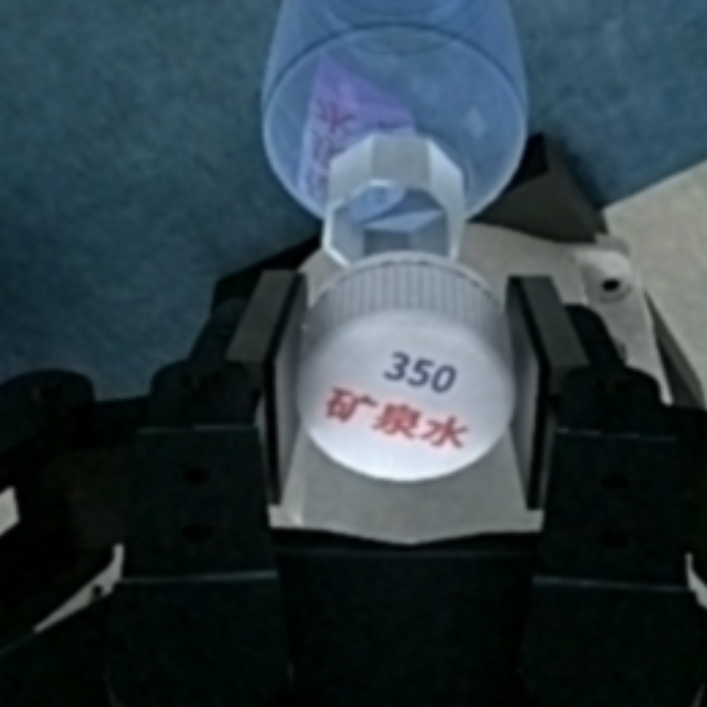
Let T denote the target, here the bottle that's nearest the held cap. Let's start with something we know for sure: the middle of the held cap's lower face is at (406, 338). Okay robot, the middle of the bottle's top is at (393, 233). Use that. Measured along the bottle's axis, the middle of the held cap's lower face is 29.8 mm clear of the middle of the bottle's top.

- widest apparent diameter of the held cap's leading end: 205 px
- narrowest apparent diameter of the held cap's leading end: 165 px
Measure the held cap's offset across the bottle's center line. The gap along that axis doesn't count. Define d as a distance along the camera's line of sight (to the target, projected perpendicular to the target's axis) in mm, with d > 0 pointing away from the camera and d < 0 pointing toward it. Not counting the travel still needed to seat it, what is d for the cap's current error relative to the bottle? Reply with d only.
-5.2
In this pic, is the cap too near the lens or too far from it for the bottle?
Too near
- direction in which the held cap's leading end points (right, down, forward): [0.03, -0.42, 0.91]
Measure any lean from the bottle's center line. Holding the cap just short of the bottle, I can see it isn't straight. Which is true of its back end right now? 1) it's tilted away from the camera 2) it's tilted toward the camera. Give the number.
2
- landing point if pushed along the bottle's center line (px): (406, 213)
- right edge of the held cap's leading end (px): (508, 338)
